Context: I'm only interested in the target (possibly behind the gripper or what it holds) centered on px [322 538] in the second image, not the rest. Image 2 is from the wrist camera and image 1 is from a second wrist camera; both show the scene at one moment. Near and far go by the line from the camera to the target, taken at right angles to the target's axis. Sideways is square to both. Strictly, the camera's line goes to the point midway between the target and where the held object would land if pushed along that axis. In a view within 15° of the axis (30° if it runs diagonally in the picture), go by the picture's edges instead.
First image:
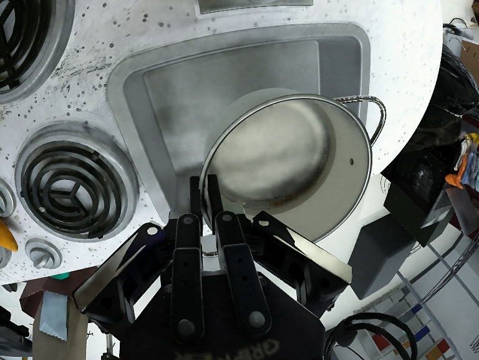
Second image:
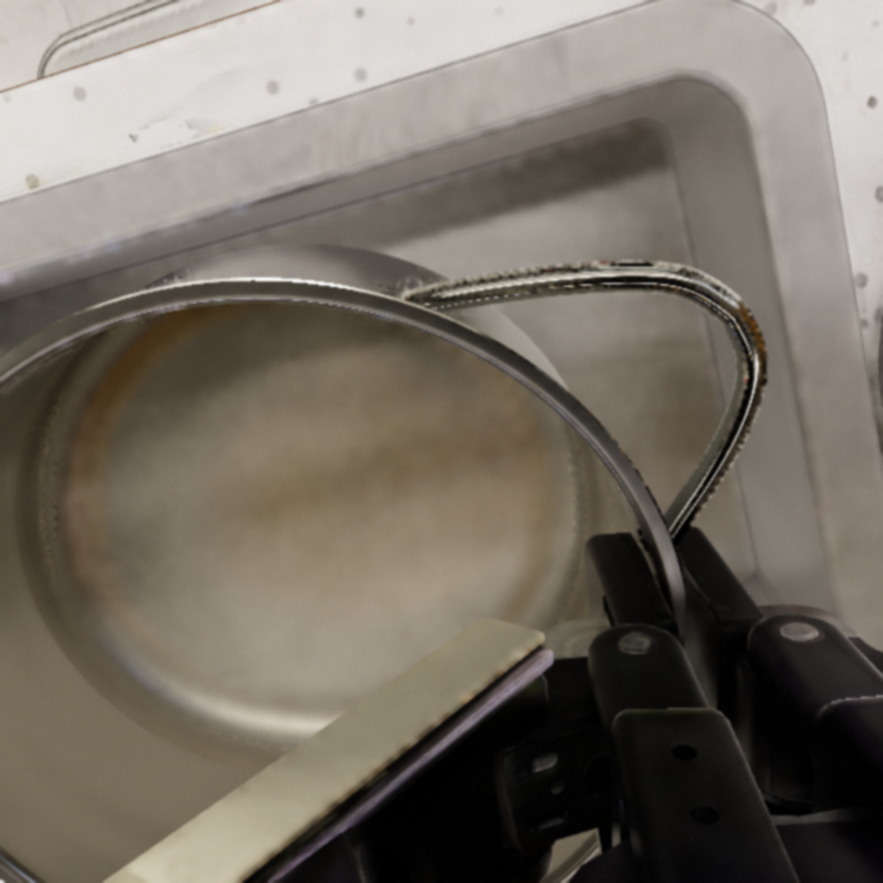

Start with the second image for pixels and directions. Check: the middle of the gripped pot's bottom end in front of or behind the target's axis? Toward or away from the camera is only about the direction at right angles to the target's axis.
in front
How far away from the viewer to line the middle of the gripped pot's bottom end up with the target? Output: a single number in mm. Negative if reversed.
15.8
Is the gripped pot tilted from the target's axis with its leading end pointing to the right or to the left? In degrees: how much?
left, 7°
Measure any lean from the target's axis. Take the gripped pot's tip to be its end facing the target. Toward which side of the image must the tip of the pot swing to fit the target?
Right
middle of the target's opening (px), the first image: (268, 128)
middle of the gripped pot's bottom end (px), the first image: (269, 152)
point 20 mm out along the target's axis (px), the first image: (277, 136)
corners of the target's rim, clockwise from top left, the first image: (119, 77), (362, 36), (353, 165), (177, 223)
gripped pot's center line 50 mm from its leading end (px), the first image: (289, 181)
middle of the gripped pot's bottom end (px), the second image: (320, 510)
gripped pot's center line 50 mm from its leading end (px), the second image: (291, 641)
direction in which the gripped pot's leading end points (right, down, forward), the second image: [-0.02, -0.38, 0.93]
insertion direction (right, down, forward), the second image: [0.10, -0.32, 0.94]
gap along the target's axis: 19.4 mm
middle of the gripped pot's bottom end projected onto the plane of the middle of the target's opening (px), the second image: (338, 478)
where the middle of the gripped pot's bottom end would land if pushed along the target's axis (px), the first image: (261, 143)
